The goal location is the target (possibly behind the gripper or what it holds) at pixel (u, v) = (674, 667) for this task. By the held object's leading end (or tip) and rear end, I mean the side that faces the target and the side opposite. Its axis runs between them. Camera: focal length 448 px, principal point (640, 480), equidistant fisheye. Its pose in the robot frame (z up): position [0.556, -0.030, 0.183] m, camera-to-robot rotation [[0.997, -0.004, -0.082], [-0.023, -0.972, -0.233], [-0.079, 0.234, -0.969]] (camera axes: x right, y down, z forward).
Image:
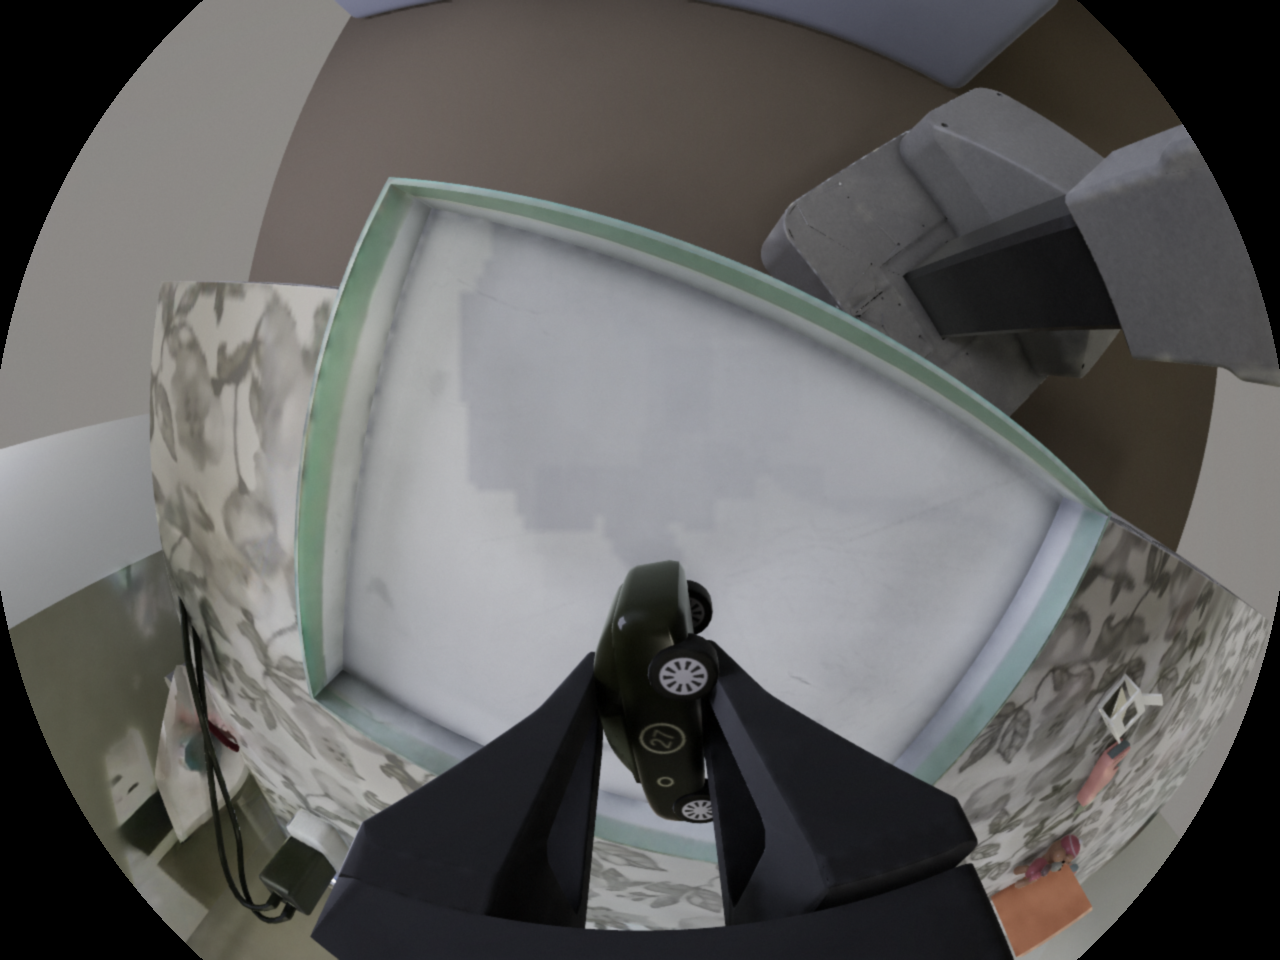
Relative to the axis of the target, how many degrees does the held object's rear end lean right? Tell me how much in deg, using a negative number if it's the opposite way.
-1
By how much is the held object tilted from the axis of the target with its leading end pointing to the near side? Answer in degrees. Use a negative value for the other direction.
-1
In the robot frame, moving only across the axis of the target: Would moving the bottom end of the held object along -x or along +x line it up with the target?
-x
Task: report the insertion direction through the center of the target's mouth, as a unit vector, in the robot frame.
[0.00, 0.00, -1.00]
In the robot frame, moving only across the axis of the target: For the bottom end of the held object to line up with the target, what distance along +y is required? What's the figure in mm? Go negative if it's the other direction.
-13.6
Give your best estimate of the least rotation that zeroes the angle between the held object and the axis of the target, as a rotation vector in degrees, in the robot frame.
[1, 1, 0]
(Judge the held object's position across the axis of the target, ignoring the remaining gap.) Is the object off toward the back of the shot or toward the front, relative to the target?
Toward the front
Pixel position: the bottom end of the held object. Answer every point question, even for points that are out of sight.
(682, 672)
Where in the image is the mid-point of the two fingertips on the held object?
(650, 664)
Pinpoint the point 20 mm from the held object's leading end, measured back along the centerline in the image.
(681, 721)
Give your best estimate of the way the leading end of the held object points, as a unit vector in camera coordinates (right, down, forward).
[0.09, -0.21, 0.97]
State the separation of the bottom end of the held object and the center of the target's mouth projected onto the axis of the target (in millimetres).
20.0
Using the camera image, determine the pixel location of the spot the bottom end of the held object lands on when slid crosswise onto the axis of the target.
(673, 707)
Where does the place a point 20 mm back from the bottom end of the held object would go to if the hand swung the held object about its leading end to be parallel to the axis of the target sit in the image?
(682, 722)
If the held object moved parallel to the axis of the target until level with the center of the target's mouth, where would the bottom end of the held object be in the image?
(682, 633)
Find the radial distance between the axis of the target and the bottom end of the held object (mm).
13.7
